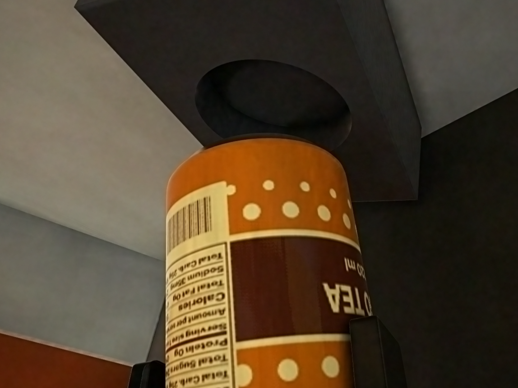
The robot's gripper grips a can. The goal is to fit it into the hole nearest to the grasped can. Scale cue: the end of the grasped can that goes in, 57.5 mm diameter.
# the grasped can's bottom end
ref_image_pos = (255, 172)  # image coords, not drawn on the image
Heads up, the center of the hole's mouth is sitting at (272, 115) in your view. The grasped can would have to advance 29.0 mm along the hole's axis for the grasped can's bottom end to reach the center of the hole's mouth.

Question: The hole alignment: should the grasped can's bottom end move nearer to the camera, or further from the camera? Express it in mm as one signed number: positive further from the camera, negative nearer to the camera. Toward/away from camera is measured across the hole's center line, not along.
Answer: 8
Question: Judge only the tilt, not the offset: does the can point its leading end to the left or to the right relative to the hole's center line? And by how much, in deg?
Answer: Left, 16.6°
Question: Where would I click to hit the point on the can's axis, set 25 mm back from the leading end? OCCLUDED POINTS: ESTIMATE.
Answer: (262, 243)
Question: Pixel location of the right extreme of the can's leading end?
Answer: (327, 170)
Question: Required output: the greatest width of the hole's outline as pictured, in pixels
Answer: 160 px
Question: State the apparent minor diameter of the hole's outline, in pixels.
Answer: 94 px
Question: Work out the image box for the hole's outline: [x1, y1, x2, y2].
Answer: [194, 59, 351, 158]
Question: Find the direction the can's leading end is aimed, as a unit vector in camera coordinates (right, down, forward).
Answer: [-0.11, -0.88, 0.46]
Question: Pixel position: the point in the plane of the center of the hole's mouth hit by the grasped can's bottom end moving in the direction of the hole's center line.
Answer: (272, 103)
